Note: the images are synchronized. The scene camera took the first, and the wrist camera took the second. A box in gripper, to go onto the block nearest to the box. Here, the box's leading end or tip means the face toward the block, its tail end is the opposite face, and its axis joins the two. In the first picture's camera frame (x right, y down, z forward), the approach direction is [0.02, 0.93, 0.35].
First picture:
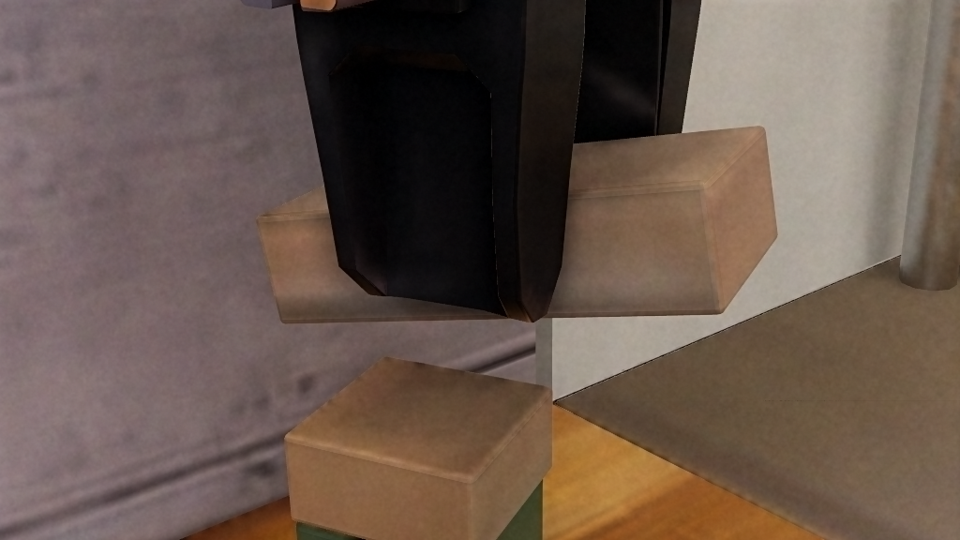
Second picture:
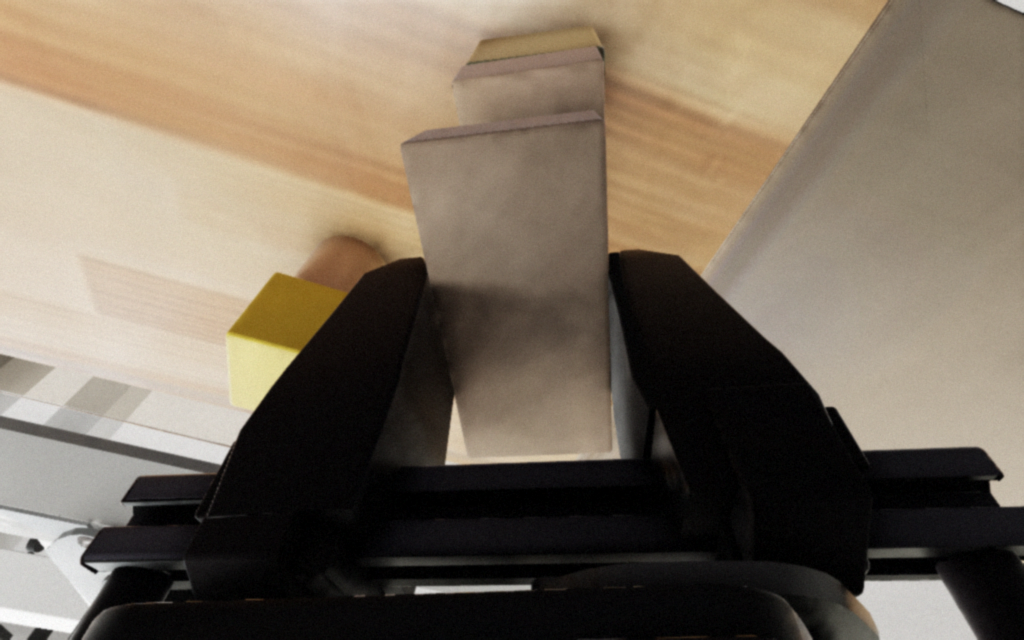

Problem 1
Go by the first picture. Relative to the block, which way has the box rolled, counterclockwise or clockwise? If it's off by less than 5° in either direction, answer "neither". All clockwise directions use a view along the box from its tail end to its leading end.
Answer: neither

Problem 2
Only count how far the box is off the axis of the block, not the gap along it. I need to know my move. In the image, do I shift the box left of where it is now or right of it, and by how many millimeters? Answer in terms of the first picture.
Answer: Left of it, 15 mm

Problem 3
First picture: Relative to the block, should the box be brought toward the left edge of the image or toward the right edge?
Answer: It should be brought toward the left edge.

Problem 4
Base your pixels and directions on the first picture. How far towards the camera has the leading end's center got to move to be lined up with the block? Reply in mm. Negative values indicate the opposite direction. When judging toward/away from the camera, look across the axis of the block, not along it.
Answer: -11

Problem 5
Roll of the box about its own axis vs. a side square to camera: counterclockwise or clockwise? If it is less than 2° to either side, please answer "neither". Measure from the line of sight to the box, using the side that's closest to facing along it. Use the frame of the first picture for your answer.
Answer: Clockwise

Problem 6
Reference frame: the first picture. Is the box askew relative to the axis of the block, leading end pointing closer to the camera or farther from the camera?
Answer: Closer

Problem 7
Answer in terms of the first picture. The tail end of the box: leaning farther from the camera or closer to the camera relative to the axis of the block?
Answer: Farther

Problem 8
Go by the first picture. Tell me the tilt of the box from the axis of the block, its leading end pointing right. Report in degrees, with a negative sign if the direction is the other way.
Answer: 9

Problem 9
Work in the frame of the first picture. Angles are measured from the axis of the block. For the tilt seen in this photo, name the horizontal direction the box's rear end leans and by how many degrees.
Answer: Left, 9°
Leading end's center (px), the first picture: x=526, y=282
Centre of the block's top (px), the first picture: x=423, y=409
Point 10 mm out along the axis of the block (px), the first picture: x=420, y=347
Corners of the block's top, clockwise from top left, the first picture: x=279, y=435, x=384, y=353, x=556, y=385, x=472, y=480
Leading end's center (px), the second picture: x=526, y=285
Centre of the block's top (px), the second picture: x=534, y=149
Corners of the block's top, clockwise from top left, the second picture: x=448, y=79, x=605, y=57, x=607, y=208, x=477, y=221
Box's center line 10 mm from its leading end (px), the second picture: x=523, y=309
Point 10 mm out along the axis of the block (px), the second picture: x=533, y=167
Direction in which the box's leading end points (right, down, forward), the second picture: [0.07, -0.48, 0.88]
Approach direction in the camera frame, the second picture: [0.05, -0.63, 0.77]
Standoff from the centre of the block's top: 24 mm
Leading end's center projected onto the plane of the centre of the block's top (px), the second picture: x=528, y=227
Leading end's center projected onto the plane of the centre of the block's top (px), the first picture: x=527, y=443

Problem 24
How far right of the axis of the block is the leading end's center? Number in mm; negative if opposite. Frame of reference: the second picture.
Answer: 0

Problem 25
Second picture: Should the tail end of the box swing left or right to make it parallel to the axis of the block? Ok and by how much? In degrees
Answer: Right, 1°

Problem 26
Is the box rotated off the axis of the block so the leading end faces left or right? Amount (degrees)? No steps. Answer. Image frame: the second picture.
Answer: Right, 1°
